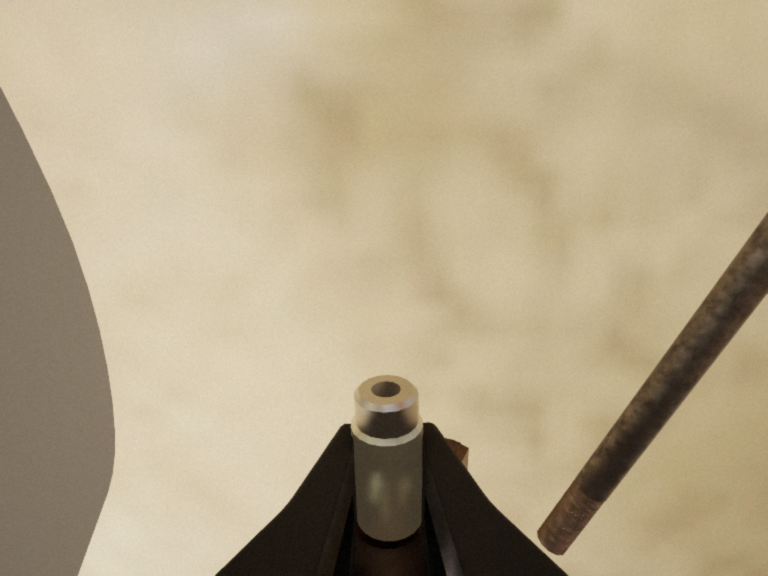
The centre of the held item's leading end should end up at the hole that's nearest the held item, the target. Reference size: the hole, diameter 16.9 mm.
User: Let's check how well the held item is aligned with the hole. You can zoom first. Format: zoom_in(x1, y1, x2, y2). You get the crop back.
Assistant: zoom_in(250, 306, 520, 576)
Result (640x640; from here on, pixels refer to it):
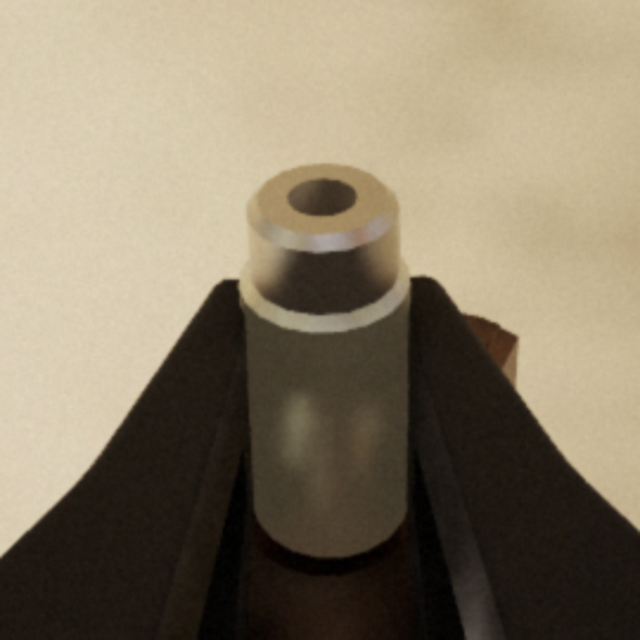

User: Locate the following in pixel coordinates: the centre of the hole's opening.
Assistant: [326, 500]

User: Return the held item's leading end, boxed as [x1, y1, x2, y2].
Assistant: [258, 452, 404, 570]

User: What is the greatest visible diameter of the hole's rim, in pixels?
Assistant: 174 px

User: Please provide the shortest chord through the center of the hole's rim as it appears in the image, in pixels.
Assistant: 139 px

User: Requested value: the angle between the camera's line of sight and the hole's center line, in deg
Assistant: 44.2 degrees

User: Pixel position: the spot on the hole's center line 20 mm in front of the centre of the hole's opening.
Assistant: [324, 330]

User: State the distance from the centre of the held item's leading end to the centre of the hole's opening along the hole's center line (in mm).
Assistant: 1.2 mm

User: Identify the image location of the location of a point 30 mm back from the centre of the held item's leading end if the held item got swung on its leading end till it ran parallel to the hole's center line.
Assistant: [328, 237]

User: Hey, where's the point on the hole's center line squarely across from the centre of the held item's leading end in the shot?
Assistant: [326, 490]

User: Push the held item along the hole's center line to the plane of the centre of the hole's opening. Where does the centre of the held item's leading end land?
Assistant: [331, 517]

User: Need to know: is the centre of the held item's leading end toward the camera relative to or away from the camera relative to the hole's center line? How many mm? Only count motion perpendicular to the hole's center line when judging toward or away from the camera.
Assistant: toward, 2.0 mm

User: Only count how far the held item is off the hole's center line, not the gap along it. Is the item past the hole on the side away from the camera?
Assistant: No

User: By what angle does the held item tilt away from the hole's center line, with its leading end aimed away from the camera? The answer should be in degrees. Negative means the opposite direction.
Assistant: -0.1

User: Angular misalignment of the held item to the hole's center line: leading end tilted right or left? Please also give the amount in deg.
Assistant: right, 0.8 degrees
